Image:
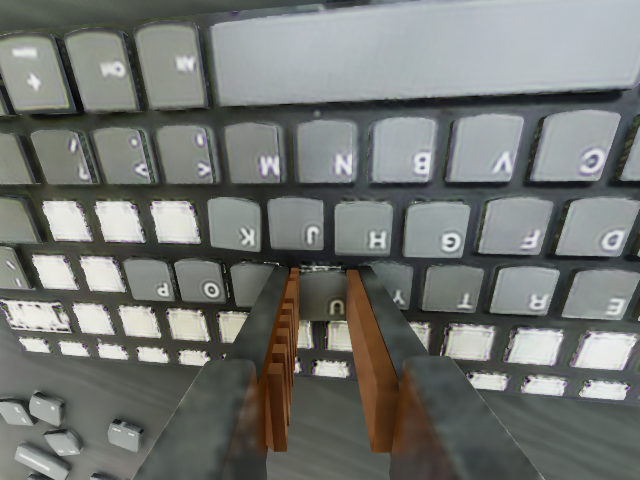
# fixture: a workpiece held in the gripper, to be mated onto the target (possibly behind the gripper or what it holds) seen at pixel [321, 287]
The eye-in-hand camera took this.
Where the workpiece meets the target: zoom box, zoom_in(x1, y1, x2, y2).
zoom_in(280, 230, 380, 330)
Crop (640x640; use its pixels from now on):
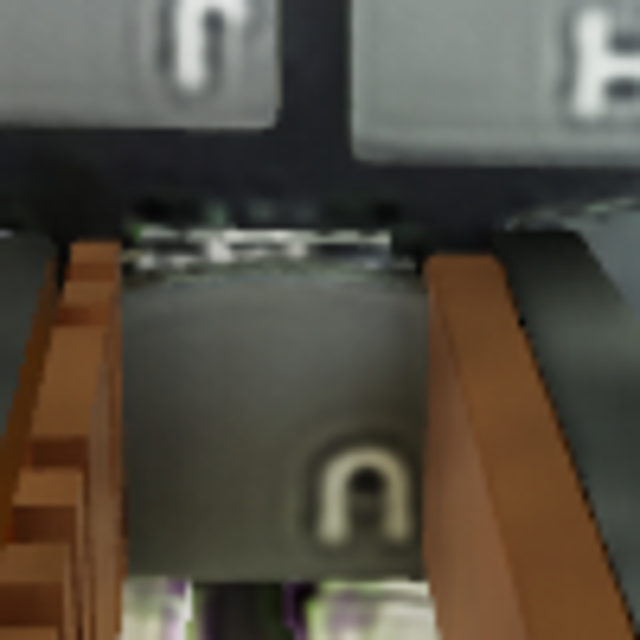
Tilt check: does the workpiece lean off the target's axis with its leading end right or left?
left
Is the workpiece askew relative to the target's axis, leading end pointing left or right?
left
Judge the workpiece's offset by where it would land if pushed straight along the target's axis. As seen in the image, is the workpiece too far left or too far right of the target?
Too far right
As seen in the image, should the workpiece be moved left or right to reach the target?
Left
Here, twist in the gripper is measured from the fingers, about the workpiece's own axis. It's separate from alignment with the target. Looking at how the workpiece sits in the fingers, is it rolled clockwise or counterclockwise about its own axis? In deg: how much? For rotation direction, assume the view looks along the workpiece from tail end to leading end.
1° clockwise
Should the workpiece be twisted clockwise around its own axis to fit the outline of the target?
no
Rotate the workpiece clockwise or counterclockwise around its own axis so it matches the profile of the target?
counterclockwise
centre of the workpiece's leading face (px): (273, 412)
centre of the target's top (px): (268, 368)
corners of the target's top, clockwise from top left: (118, 237), (415, 245), (412, 495), (132, 482)
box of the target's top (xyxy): [118, 237, 415, 495]
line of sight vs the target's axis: 31°
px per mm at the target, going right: 21.0
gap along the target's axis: 3.7 mm
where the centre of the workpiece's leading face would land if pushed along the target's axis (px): (281, 370)
